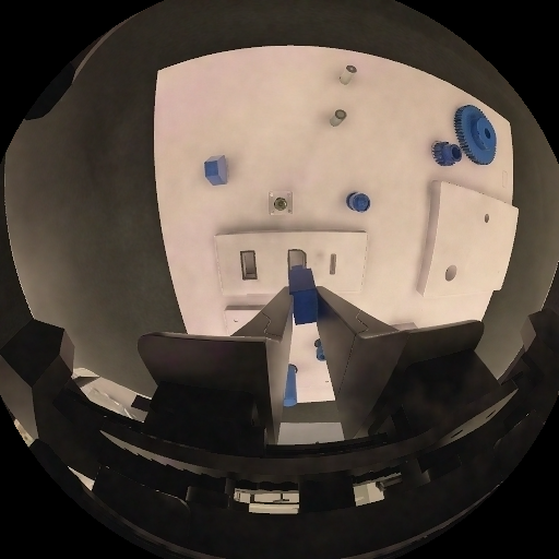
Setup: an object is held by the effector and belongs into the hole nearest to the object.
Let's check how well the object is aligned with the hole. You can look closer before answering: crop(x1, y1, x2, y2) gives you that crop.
crop(230, 210, 360, 340)
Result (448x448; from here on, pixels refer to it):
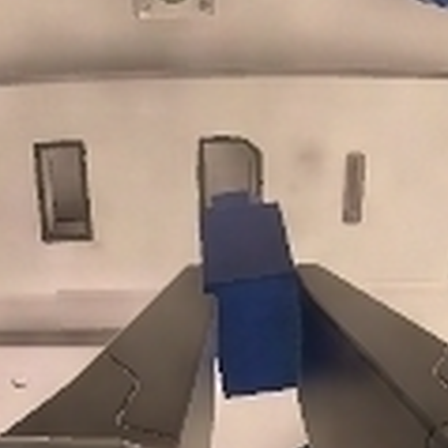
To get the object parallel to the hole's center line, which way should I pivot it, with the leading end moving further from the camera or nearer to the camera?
further
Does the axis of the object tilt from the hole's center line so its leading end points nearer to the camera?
yes
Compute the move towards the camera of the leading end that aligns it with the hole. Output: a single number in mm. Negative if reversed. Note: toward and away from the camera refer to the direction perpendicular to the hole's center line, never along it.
-6.1
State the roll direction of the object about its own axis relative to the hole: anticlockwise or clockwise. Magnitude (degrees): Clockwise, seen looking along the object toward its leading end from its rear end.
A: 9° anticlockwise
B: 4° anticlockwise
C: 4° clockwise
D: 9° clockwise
A
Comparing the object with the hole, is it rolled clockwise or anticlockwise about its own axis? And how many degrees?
9° anticlockwise
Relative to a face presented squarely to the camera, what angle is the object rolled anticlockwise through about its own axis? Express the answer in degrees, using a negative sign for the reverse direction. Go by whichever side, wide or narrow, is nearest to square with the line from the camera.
-1
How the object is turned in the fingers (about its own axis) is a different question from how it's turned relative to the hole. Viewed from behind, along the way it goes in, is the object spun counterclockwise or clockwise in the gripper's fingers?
counterclockwise
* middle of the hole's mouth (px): (230, 186)
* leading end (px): (242, 234)
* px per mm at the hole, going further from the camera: 4.3
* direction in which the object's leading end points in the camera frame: [0.00, -0.55, 0.84]
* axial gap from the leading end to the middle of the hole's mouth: 39.7 mm
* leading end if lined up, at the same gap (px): (244, 267)
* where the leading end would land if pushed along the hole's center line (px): (228, 160)
